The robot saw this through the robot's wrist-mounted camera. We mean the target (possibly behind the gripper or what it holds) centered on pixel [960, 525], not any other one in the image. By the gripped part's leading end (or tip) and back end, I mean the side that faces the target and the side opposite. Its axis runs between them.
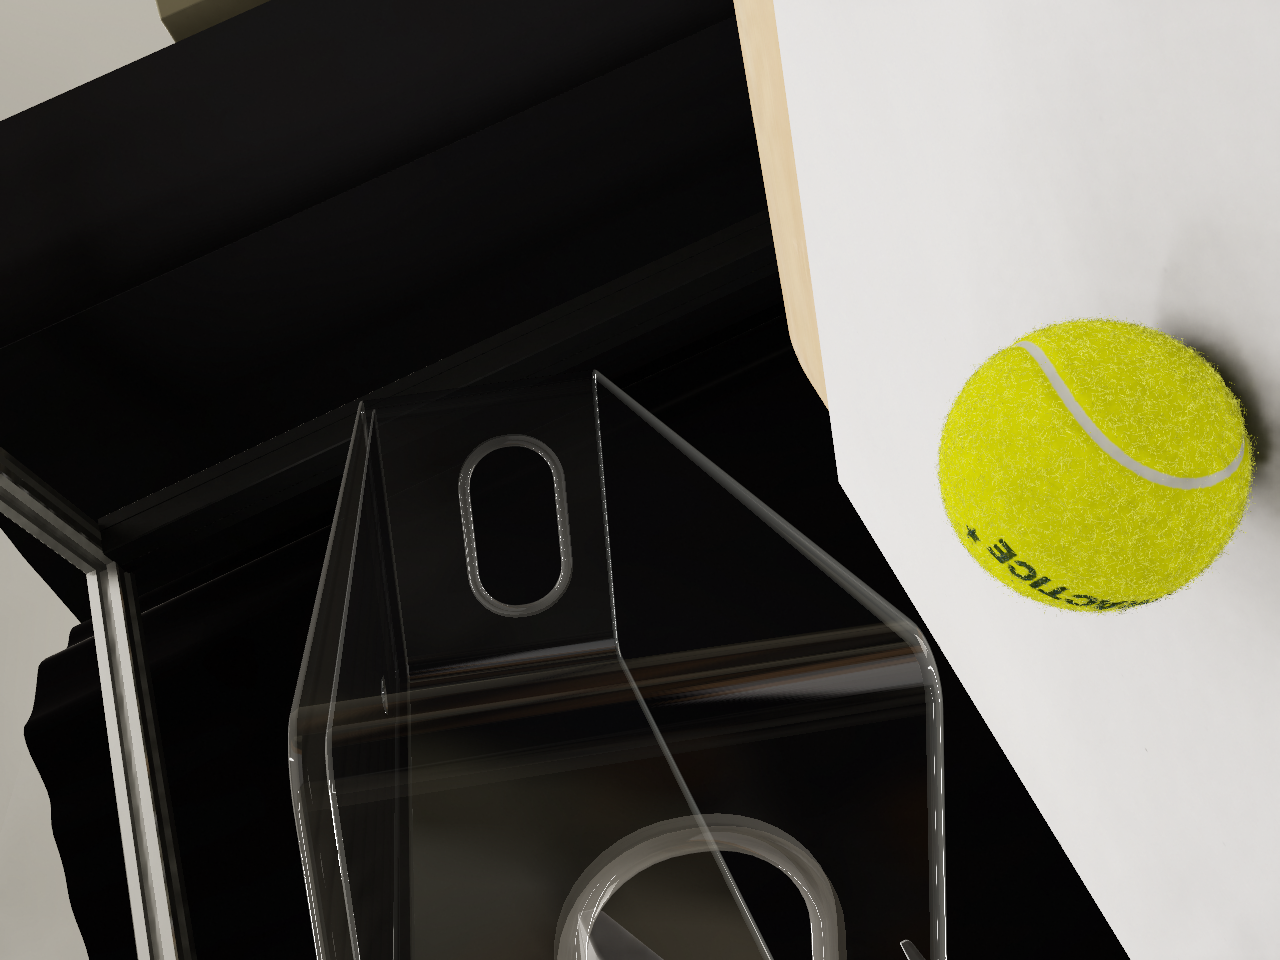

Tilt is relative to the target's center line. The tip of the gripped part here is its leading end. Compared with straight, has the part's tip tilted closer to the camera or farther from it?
Farther from the camera.
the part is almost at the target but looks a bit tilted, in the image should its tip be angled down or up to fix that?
its tip should be angled up.
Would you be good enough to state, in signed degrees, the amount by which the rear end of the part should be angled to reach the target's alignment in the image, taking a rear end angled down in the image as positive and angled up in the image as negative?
+16°
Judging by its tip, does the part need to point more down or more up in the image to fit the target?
up
